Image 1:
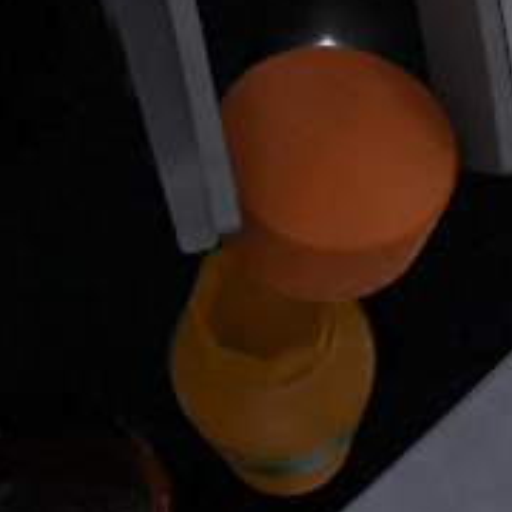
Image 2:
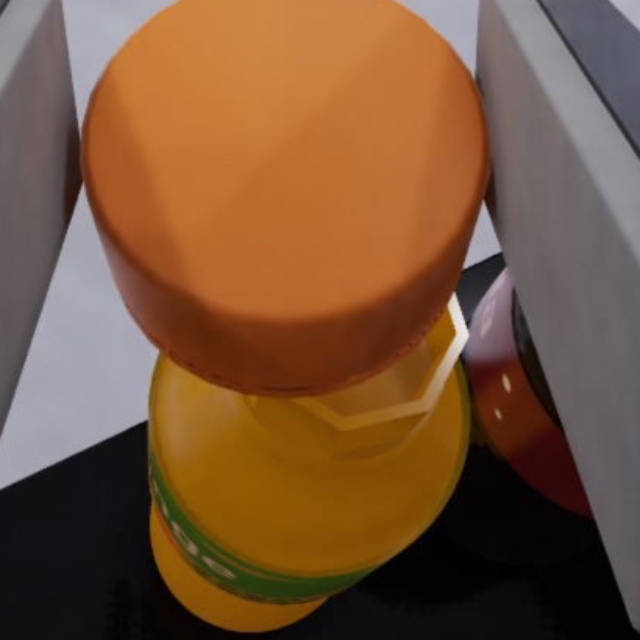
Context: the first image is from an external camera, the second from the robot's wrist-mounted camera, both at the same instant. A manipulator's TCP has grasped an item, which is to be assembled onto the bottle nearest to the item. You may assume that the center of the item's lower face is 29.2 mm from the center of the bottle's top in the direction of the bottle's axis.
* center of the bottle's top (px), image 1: x=261, y=297
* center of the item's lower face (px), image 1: x=320, y=200
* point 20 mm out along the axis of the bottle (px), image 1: x=253, y=254
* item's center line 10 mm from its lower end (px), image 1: x=330, y=166
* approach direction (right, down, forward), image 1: [0.06, 0.22, 0.97]
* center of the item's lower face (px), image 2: x=288, y=225
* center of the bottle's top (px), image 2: x=356, y=315
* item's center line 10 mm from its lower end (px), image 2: x=288, y=173
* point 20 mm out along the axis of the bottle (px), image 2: x=389, y=250
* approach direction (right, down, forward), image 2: [-0.16, 0.48, 0.86]
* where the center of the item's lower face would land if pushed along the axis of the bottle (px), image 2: x=259, y=327
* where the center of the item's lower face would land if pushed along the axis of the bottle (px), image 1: x=319, y=272
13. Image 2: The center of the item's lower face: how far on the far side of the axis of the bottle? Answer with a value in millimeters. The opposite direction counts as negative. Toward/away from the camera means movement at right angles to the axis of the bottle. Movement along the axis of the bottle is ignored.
-5.8
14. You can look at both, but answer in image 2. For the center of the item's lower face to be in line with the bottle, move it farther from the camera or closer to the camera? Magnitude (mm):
5.8 mm farther
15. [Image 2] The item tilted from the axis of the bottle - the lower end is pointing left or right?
right
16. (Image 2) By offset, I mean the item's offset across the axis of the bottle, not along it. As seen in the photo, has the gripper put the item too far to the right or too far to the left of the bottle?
It has put it too far to the left.
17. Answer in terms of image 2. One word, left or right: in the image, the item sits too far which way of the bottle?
left
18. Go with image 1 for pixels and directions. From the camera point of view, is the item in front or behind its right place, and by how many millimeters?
Behind, 3.9 mm
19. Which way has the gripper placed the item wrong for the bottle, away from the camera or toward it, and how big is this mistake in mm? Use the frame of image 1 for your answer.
Away from the camera, 3.9 mm.
